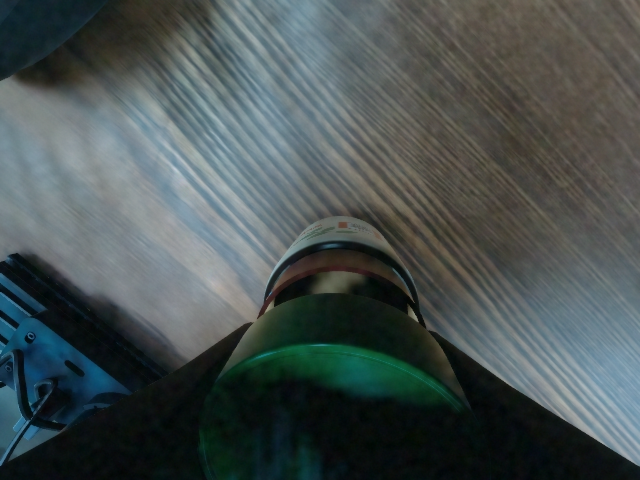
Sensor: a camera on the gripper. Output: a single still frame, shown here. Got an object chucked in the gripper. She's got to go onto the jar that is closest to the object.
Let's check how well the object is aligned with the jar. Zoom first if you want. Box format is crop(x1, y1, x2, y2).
crop(160, 100, 540, 480)
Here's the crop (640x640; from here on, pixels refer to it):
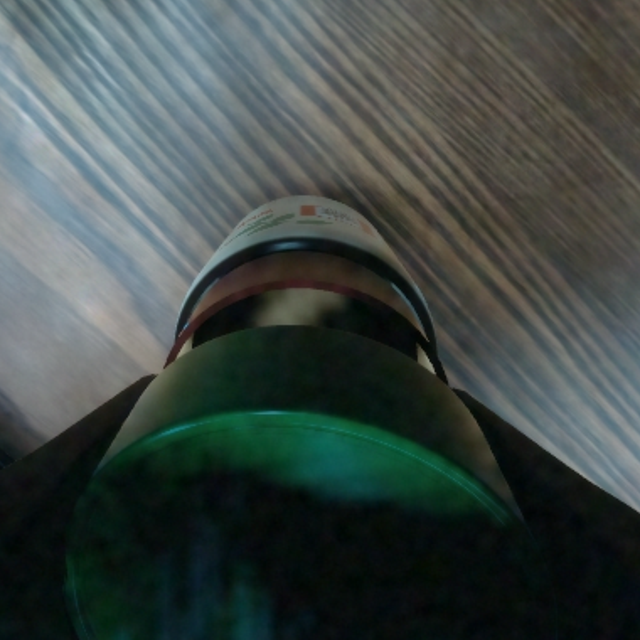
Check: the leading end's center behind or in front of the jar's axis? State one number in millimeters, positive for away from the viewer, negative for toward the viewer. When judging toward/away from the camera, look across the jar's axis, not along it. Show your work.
Leading end at (299, 493), jar at (300, 417)
Gap along the axis ≈ 11.1 mm
Pushed straight on, it lands at (300, 448)
Its miss has a component of 30.9 px away from the viewer
Scale that way ≈ 4.16 px/mm
Offset = 30.9 / 4.16 = 7.4 mm
Final answer: +7.4
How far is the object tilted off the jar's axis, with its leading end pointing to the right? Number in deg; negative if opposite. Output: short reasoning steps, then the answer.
Leading end at (299, 493)
20 mm back along its center line: (292, 619)
If it were straight, that would be at (296, 618)
The difference has a component of 4.0 px to the left
At about 7.46 px/mm, that's 4.0 / 7.46 = 0.5 mm
Its rear end leans asin(0.5 / 20) = 1° that way, so its leading end points to the right
Final answer: +1
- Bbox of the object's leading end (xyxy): [121, 324, 495, 629]
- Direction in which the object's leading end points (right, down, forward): [0.12, -0.26, 0.96]
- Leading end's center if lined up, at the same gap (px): (299, 459)
